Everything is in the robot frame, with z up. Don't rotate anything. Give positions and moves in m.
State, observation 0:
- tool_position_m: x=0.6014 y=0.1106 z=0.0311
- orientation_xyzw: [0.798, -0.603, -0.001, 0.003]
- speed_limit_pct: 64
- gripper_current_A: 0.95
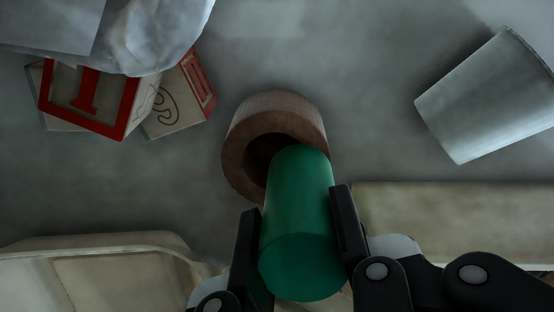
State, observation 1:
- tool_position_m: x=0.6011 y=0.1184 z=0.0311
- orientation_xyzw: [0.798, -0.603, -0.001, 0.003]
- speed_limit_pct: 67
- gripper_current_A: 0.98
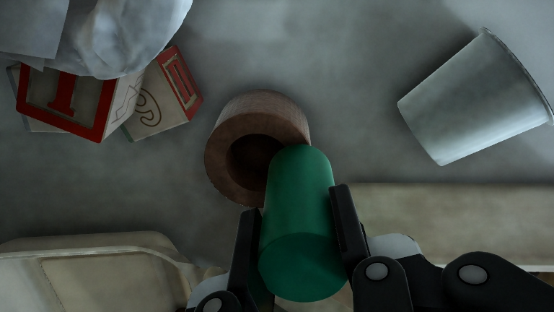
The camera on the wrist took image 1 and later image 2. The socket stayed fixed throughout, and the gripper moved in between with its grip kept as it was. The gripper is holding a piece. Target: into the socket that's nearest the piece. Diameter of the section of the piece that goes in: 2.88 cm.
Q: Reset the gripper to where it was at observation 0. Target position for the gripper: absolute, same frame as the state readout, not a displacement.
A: x=0.6014 y=0.1106 z=0.0311
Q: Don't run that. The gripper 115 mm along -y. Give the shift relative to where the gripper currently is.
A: x=0.0000 y=-0.1150 z=0.0000
